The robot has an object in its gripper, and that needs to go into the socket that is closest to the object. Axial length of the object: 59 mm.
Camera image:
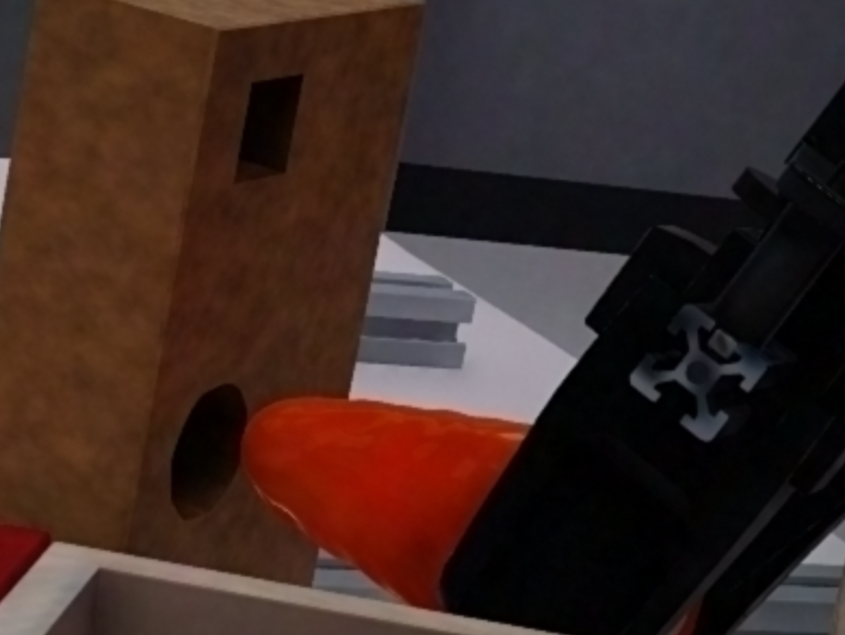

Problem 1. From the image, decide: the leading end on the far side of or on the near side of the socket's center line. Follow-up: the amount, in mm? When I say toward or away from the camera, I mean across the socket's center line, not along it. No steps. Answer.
7.5 mm to the near side
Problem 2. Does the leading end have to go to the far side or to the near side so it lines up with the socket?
far side
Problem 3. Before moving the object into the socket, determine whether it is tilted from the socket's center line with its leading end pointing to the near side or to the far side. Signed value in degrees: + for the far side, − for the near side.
-1.3
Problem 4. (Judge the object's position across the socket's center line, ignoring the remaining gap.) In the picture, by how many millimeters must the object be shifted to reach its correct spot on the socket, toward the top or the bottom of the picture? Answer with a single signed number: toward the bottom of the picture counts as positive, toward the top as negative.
+3.6 mm
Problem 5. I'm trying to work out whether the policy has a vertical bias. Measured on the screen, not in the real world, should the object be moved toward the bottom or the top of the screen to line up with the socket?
Bottom
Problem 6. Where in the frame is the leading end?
[247, 434]
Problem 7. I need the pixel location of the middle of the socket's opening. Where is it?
[209, 450]
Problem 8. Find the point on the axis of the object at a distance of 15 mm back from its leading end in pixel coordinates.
[350, 473]
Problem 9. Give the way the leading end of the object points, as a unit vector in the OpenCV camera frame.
[-0.84, -0.29, 0.46]
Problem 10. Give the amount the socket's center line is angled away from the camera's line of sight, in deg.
63.5
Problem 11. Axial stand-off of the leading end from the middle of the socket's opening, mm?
8.1 mm
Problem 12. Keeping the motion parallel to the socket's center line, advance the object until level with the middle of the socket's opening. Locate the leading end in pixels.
[194, 415]
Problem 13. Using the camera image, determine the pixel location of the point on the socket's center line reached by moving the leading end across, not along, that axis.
[262, 469]
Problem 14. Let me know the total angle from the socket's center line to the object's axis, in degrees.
1.6
